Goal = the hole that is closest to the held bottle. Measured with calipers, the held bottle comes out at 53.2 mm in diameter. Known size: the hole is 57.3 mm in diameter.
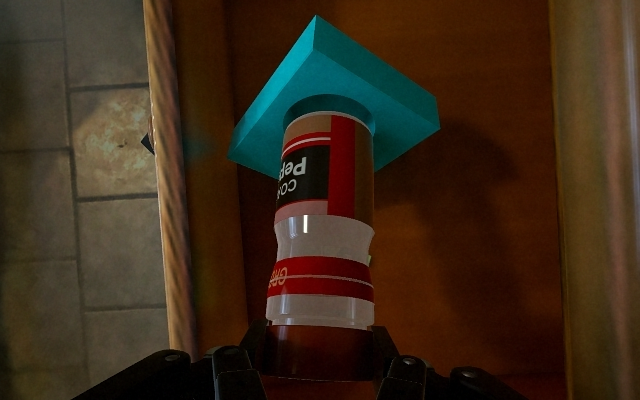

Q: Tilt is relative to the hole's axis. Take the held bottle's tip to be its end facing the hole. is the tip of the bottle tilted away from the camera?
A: no

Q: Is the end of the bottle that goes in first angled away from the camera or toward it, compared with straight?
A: toward

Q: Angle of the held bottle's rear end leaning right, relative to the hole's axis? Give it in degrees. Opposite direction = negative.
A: 1

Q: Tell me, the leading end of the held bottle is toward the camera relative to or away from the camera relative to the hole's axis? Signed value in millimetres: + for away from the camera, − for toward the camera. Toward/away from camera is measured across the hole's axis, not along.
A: -3.2

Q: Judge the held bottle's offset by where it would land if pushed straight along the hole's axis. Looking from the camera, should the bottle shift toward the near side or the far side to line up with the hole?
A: Far side

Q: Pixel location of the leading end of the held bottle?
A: (328, 136)

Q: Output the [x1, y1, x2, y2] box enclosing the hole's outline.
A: [282, 94, 375, 157]

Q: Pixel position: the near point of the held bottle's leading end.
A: (330, 108)

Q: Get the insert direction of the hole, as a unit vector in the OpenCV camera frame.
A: [0.06, -0.86, 0.51]

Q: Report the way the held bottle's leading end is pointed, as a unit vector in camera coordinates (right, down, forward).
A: [0.05, -0.91, 0.41]

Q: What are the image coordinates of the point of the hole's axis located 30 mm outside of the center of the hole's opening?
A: (326, 168)

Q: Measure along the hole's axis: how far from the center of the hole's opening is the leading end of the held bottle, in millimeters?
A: 8.2 mm

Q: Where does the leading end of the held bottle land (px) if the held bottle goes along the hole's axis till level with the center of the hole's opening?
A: (329, 125)

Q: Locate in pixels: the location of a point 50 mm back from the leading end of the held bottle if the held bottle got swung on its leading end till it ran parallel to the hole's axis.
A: (324, 208)
